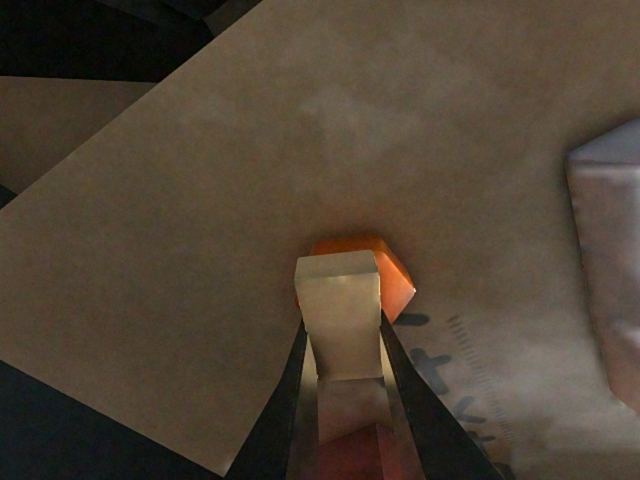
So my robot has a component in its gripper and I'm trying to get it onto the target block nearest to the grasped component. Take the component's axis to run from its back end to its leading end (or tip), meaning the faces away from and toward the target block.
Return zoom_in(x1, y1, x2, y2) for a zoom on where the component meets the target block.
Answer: zoom_in(210, 160, 470, 420)
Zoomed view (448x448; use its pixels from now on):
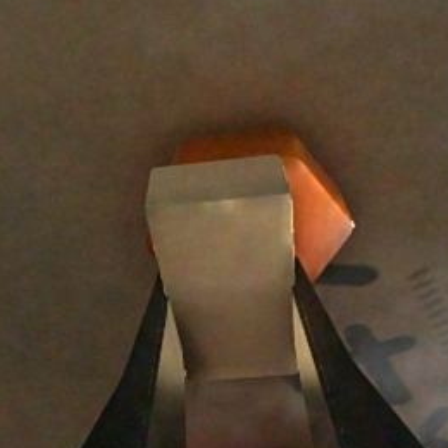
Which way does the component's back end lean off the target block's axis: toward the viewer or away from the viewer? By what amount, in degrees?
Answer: toward, 1°
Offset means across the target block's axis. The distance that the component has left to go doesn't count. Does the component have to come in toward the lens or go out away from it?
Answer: in
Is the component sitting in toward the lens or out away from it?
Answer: out
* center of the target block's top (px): [247, 238]
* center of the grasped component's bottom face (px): [227, 254]
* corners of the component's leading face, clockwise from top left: [150, 166], [280, 151], [289, 324], [187, 332]
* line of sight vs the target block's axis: 44°
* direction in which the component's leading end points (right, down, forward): [0.02, -0.49, 0.87]
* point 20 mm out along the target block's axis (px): [255, 303]
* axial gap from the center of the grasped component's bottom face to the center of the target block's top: 3 mm
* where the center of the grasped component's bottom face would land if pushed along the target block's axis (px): [226, 246]
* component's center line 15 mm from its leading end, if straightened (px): [230, 303]
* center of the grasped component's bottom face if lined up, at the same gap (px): [248, 247]
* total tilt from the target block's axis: 1°
